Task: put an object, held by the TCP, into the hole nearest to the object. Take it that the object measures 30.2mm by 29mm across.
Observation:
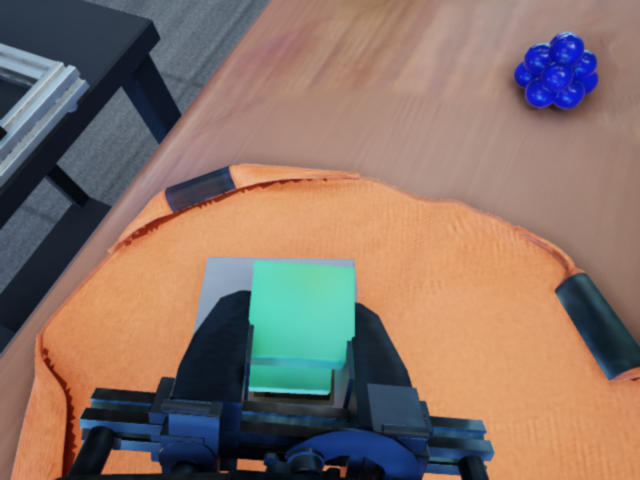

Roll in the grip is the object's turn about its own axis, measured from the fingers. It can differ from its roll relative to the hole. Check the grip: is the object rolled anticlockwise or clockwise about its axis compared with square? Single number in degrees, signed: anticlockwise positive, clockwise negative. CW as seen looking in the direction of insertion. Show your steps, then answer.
Across its lower end, its midline runs from [252, 353] to [328, 357]
Square in the fingers, that would run from [252, 352] to [328, 359]
So it's rolled about 2° anticlockwise
Final answer: 2

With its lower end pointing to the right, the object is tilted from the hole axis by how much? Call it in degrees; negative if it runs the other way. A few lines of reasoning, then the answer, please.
Lower end at [290, 355]
50 mm back along its center line: [300, 319]
If it were straight, that would be at [263, 315]
The difference has a component of 35.8 px to the right
At about 3.24 px/mm, that's 35.8 / 3.24 = 11.0 mm
Its tail end leans asin(11.0 / 50) = 13° that way, so its lower end points to the left
Final answer: -13

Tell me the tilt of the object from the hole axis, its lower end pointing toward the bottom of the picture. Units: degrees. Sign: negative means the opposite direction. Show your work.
Lower end at [290, 355]
50 mm back along its center line: [300, 319]
If it were straight, that would be at [263, 315]
The difference has a component of 3.3 px toward the bottom of the picture
At about 3.16 px/mm, that's 3.3 / 3.16 = 1.0 mm
Its tail end leans asin(1.0 / 50) = 1° that way, so its lower end points toward the top of the picture
Final answer: -1
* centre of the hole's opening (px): [294, 361]
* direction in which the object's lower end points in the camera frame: [-0.11, 0.43, 0.89]
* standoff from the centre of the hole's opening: 8.8 mm
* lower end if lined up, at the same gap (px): [291, 356]
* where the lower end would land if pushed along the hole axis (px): [294, 360]
